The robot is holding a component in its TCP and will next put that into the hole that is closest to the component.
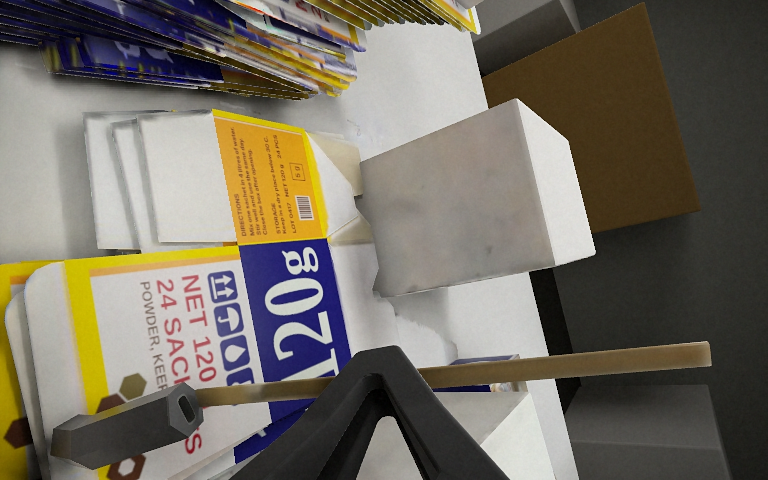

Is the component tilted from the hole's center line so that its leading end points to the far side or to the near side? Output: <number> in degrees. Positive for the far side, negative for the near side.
1
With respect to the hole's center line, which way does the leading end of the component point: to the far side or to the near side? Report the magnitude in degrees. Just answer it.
far side, 1°
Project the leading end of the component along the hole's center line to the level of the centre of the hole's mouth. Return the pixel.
(193, 400)
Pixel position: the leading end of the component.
(198, 398)
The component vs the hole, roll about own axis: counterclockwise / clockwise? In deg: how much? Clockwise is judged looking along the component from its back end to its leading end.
clockwise, 1°
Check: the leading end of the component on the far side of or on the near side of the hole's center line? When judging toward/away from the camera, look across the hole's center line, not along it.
far side
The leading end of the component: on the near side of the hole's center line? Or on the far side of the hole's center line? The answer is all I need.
far side
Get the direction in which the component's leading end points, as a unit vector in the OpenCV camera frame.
[-0.96, 0.16, 0.24]
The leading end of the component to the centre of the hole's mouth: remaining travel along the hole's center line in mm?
2.3 mm
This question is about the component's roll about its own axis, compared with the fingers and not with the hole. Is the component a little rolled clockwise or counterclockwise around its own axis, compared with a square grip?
clockwise
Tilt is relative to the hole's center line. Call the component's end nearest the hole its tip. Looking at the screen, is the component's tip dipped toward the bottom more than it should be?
No
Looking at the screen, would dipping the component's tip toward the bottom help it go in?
Yes
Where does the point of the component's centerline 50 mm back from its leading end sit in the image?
(336, 386)
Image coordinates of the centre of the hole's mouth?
(186, 409)
